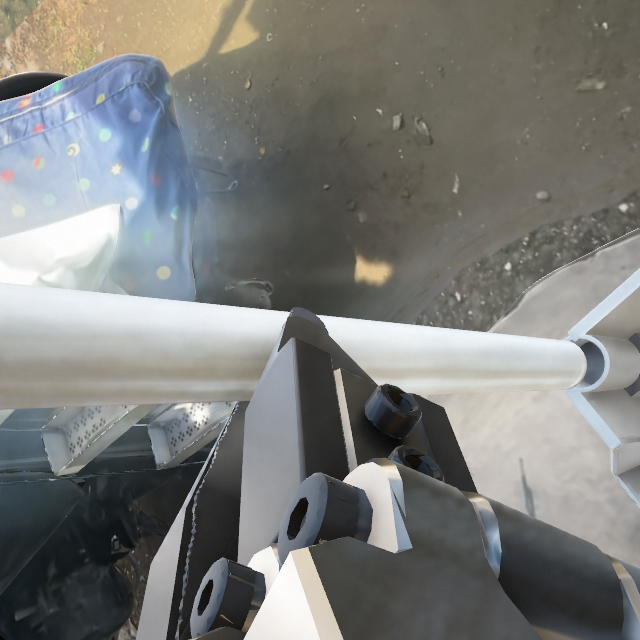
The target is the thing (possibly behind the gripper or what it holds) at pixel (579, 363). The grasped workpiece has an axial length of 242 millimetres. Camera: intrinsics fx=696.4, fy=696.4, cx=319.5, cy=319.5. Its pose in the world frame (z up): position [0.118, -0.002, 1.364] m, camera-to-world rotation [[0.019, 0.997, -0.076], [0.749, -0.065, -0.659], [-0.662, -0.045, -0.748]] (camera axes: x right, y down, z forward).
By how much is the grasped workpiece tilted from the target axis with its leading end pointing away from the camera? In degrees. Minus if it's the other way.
1

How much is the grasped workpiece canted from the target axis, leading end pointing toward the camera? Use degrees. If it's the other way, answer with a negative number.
-1

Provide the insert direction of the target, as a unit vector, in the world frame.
[0.00, 0.00, -1.00]

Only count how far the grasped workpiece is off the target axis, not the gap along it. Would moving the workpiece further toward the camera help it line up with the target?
No

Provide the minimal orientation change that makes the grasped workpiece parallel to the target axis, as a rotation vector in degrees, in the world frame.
[1, 1, 0]

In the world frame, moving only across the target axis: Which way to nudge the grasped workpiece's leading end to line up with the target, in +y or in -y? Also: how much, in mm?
-y, 2.0 mm

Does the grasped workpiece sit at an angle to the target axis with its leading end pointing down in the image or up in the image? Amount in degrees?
down, 1°
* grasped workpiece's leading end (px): (562, 364)
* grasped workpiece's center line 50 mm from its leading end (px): (478, 362)
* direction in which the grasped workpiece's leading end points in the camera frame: [0.65, 0.06, 0.75]
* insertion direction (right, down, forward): [0.66, 0.04, 0.75]
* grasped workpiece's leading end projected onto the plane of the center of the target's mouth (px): (586, 364)
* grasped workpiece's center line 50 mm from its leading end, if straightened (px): (476, 365)
